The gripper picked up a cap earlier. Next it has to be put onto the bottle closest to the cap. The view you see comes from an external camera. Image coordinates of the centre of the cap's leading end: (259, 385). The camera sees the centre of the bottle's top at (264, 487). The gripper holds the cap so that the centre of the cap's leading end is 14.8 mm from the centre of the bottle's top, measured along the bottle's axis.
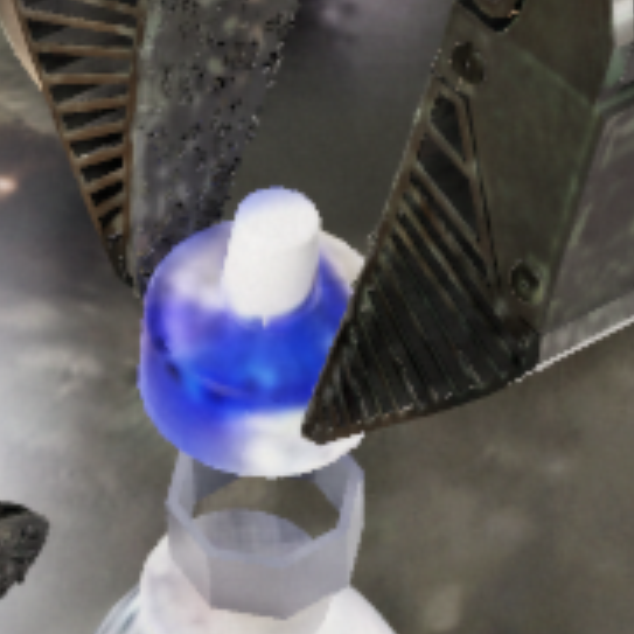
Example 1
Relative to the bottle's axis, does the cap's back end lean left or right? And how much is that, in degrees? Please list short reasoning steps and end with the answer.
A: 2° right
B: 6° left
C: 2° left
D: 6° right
Lower end at (259, 385)
30 mm back along its center line: (277, 222)
If it were straight, that would be at (253, 239)
The difference has a component of 24.3 px right
At about 8.44 px/mm, that's 24.3 / 8.44 = 2.9 mm
Its back end leans asin(2.9 / 30) = 6° that way, so its lower end points left
So: D
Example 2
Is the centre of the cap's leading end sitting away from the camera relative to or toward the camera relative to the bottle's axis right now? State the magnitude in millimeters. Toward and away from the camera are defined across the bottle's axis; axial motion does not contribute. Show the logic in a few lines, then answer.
Lower end at (259, 385), bottle at (264, 487)
Gap along the axis ≈ 14.8 mm
Pushed straight on, it lands at (262, 454)
Its miss has a component of 32.9 px away from the camera
Scale that way ≈ 6.61 px/mm
Offset = 32.9 / 6.61 = 5.0 mm
So: Away, 5.0 mm
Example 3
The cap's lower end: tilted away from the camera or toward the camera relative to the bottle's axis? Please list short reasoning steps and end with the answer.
Lower end at (259, 385)
30 mm back along its center line: (277, 222)
If it were straight, that would be at (253, 239)
The difference has a component of 17.3 px away from the camera
At about 6.75 px/mm, that's 17.3 / 6.75 = 2.6 mm
Its back end leans asin(2.6 / 30) = 5° that way, so its lower end points toward the camera
So: Toward
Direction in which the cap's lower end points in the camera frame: [-0.09, 0.63, 0.77]
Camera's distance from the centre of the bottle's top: 73.4 cm
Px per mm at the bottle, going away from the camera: 6.6
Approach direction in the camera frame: [0.00, 0.56, 0.83]
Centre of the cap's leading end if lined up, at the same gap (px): (261, 418)
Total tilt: 7°
